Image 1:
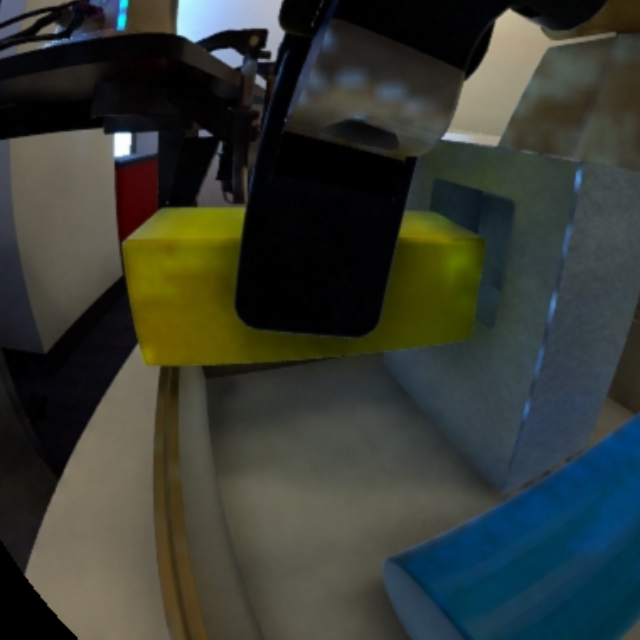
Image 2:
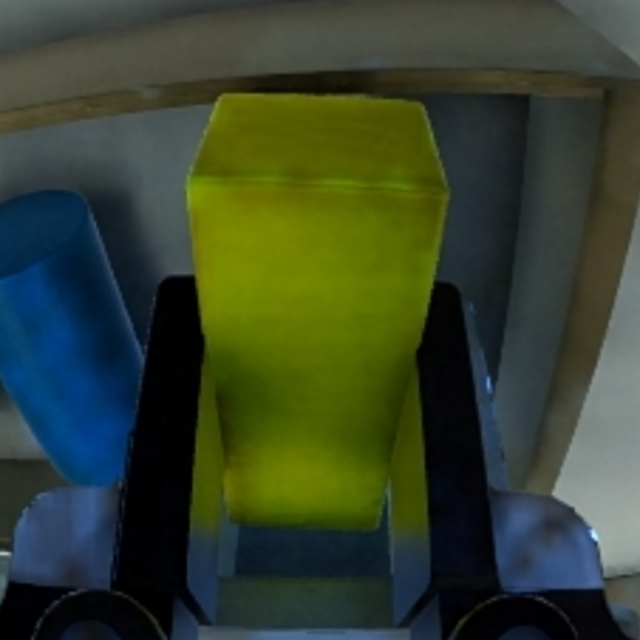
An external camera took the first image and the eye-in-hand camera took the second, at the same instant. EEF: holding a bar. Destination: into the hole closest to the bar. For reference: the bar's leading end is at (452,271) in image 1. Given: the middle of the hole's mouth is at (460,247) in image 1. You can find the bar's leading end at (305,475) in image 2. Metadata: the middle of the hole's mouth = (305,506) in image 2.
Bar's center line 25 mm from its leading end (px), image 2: (310,372)
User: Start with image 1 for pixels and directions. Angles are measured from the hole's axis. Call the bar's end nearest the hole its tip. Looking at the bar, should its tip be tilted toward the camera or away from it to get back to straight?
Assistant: away
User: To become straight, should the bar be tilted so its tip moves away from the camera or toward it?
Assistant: It should be tilted so its tip moves away from the camera.
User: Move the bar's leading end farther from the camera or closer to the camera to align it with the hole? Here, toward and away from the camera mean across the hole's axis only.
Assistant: Closer
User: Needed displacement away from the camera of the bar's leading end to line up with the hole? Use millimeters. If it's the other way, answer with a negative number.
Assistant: -1.8
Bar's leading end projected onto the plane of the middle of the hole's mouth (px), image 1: (457,270)
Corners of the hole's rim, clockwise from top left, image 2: (228,445), (389,442), (395,576), (211,576)
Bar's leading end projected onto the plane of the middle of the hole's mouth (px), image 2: (306,480)
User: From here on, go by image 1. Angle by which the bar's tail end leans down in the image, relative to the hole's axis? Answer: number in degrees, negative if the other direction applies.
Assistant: -3
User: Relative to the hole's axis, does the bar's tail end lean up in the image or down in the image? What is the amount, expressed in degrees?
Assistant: 3° up
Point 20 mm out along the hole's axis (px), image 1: (370,253)
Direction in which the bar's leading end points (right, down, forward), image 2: [-0.01, 0.67, 0.74]
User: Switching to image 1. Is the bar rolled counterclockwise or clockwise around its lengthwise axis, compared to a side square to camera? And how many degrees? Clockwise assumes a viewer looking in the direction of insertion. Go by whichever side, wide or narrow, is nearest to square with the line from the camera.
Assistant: 21° clockwise
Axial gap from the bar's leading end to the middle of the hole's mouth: 1.5 mm
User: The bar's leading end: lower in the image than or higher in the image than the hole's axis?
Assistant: Lower
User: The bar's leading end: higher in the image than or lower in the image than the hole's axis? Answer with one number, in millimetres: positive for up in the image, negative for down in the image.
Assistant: -4.9
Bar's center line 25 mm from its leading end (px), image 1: (332,275)
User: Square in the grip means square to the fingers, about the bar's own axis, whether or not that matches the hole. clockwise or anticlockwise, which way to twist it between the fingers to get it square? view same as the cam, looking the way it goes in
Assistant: anticlockwise
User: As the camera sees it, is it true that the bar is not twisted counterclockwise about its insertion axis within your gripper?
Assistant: Yes
